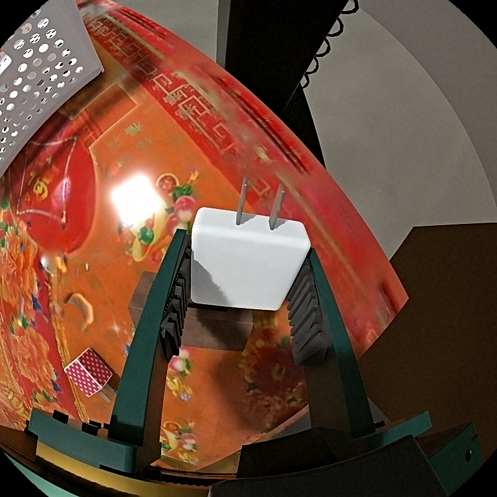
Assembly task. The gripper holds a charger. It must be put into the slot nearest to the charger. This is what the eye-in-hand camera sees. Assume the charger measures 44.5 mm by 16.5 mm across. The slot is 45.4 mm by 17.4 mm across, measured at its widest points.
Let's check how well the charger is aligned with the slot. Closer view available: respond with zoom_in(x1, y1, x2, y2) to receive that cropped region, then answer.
zoom_in(100, 110, 370, 380)
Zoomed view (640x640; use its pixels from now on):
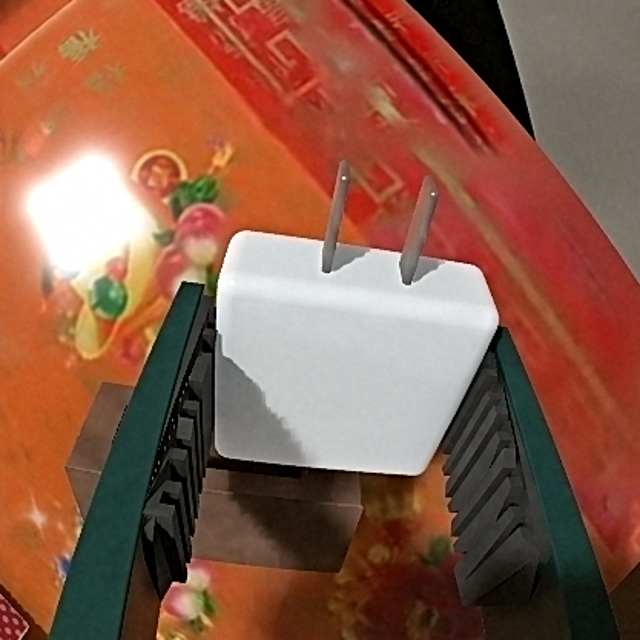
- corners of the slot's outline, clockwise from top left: [128, 398], [310, 423], [308, 479], [108, 451]
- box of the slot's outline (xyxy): [108, 398, 310, 479]
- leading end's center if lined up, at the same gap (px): [212, 413]
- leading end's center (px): [321, 442]
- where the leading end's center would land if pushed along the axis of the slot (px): [316, 466]

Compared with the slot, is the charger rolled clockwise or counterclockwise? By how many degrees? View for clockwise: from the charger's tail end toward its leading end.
1° counterclockwise

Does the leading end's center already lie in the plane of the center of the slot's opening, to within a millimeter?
no
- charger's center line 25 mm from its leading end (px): [342, 360]

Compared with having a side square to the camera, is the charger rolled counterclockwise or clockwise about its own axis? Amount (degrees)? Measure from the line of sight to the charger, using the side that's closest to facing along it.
11° counterclockwise

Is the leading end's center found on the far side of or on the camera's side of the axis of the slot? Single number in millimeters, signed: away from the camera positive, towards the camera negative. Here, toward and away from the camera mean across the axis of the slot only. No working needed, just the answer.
-4.7

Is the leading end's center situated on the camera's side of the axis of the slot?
yes

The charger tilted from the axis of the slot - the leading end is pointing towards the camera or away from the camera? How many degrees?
5° away

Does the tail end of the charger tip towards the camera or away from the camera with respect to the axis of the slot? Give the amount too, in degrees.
5° towards
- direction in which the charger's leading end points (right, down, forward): [-0.19, 0.75, 0.64]
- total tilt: 5°
